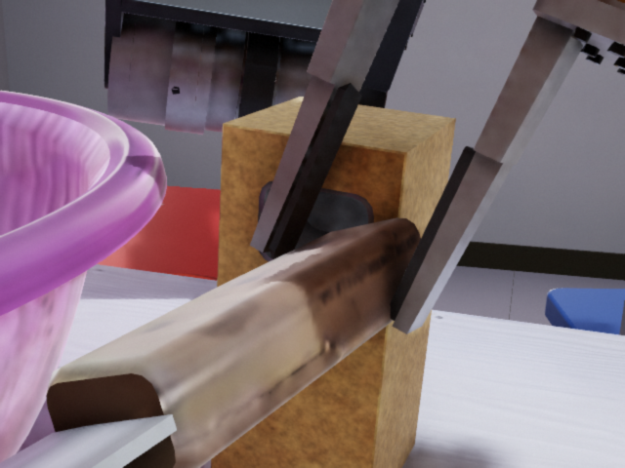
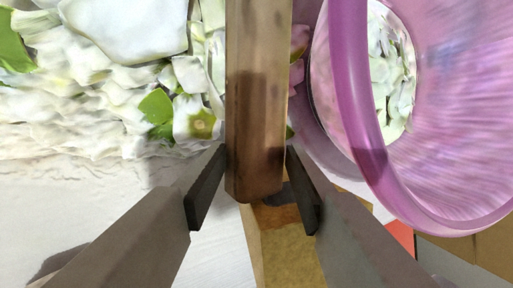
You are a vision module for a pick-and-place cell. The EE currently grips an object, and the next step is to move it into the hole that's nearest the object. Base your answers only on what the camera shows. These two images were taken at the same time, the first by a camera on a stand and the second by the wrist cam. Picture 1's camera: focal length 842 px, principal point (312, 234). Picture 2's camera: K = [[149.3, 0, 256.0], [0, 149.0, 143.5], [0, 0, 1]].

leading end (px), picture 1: (376, 263)
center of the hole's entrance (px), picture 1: (313, 230)
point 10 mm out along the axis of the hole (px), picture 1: (299, 240)
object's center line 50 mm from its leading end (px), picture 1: (285, 318)
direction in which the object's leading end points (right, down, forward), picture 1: [0.47, -0.22, 0.85]
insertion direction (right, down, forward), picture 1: [0.38, -0.28, 0.88]
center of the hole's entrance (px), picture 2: (288, 190)
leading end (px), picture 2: (253, 190)
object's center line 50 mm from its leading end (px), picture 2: (256, 104)
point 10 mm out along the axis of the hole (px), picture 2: (287, 174)
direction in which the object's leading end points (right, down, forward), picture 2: [-0.03, 0.99, 0.16]
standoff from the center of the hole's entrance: 2 mm
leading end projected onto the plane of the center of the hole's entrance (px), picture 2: (253, 193)
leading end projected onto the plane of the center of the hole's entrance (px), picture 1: (378, 261)

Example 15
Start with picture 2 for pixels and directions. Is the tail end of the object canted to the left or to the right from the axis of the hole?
right

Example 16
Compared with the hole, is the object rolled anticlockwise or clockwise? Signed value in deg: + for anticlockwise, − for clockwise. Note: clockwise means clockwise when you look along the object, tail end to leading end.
23

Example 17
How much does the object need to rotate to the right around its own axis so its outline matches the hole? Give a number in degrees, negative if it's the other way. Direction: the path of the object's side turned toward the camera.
-23

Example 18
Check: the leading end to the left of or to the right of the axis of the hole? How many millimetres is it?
left, 21 mm

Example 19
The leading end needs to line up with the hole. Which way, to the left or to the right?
right

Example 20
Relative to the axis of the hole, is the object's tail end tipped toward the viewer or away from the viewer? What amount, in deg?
0°

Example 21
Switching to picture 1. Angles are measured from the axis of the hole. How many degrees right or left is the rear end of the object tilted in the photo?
6° left.

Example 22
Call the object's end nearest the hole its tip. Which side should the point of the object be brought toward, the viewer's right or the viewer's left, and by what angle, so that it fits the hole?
The viewer's left, 6°

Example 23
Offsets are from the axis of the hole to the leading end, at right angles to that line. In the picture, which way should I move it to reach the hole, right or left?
left

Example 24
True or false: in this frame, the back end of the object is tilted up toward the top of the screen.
True

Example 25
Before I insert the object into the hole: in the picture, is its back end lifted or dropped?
Lifted
